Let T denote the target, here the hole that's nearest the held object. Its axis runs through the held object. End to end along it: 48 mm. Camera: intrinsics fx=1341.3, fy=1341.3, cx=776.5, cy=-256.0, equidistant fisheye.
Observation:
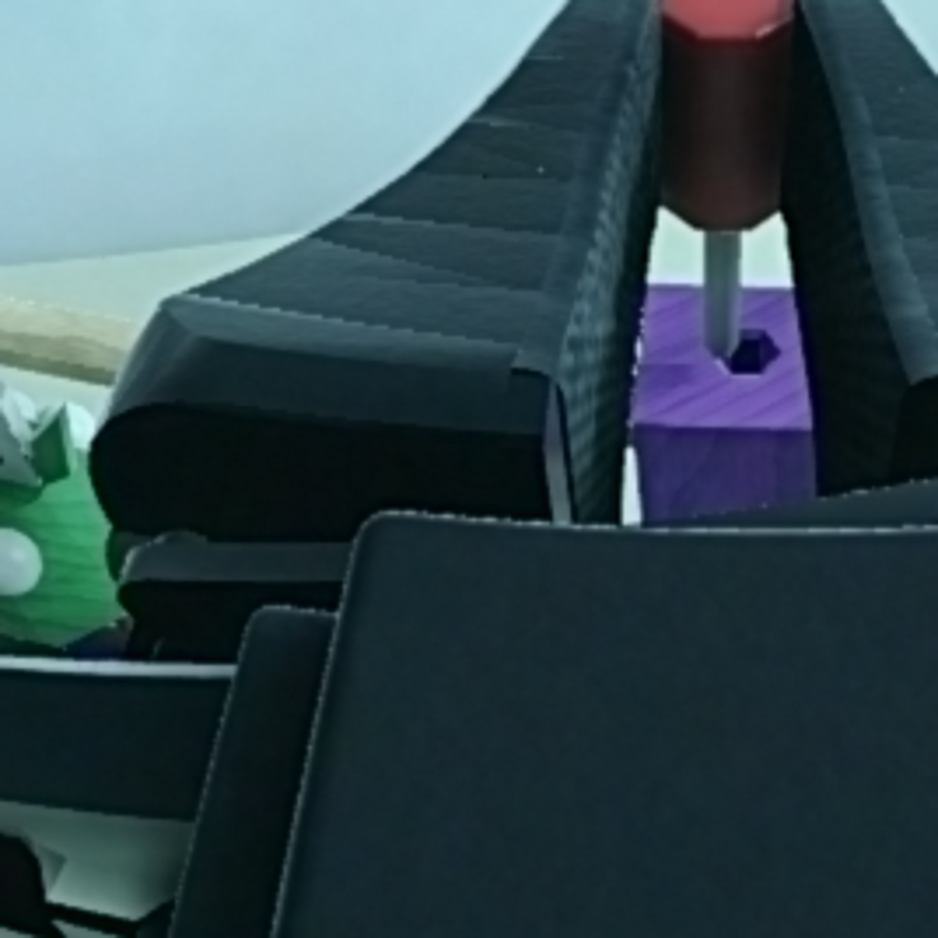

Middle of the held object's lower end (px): (720, 354)
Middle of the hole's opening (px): (744, 351)
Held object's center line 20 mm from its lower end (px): (722, 224)
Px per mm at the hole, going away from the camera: 6.5
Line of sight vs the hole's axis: 41°
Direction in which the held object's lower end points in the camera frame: [-0.04, 0.93, 0.37]
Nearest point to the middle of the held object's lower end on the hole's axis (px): (744, 335)
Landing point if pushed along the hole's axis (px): (720, 370)
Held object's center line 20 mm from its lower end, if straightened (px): (718, 226)
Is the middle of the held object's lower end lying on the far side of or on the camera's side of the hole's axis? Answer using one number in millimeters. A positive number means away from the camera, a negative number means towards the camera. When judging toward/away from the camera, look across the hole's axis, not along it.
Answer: -2.8
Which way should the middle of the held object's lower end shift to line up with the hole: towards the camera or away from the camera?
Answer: Away
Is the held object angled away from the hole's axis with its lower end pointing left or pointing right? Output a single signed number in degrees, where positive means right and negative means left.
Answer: -1
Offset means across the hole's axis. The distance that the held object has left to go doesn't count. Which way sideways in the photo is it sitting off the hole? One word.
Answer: left
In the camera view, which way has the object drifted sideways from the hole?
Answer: To the left
